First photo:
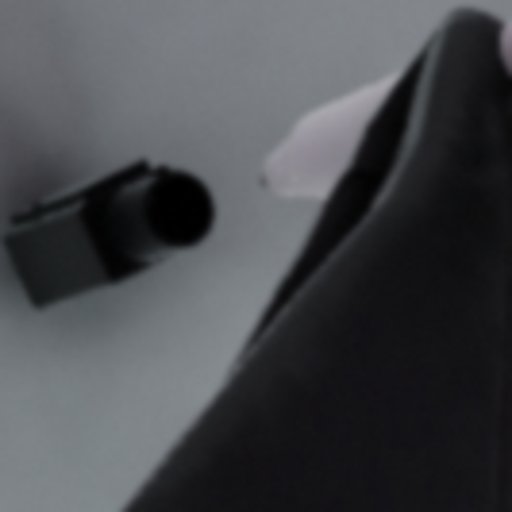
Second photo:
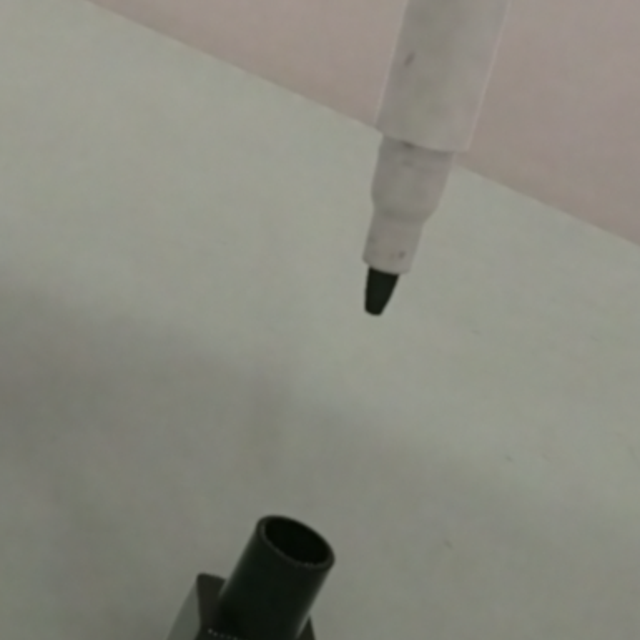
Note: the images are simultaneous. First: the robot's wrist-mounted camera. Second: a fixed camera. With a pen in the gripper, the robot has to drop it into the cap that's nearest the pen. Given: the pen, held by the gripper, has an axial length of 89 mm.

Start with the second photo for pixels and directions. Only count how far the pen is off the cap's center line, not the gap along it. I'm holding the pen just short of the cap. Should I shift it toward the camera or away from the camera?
I should shift it away from the camera.

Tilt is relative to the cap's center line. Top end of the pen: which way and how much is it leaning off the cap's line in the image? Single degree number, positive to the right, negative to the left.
-10°

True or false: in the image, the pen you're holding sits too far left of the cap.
True
